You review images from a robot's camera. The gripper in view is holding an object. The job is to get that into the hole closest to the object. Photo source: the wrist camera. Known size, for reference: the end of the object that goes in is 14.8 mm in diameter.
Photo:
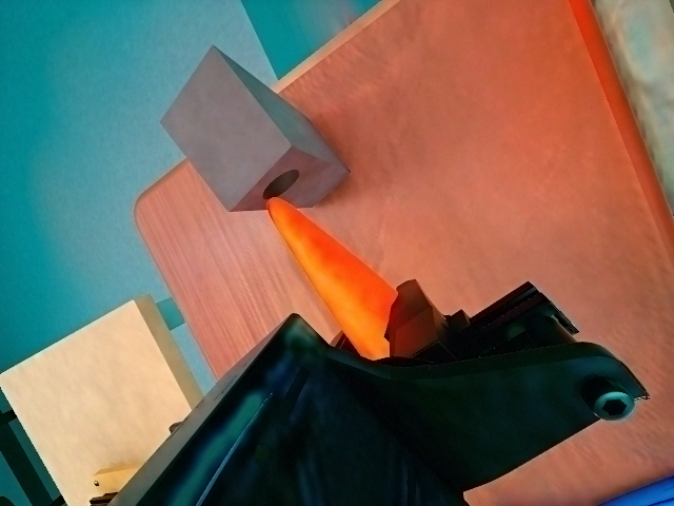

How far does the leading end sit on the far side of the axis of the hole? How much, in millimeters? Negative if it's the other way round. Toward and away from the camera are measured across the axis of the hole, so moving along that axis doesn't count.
-1

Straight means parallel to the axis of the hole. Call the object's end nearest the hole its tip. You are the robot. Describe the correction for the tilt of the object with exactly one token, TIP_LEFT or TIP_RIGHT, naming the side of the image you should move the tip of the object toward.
TIP_RIGHT

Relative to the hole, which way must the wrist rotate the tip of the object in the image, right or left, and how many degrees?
Right, 4 degrees
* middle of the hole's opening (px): (281, 185)
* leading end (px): (269, 199)
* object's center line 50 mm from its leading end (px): (350, 290)
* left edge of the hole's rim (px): (263, 198)
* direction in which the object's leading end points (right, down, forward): [-0.67, -0.74, 0.04]
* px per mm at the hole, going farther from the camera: 0.9
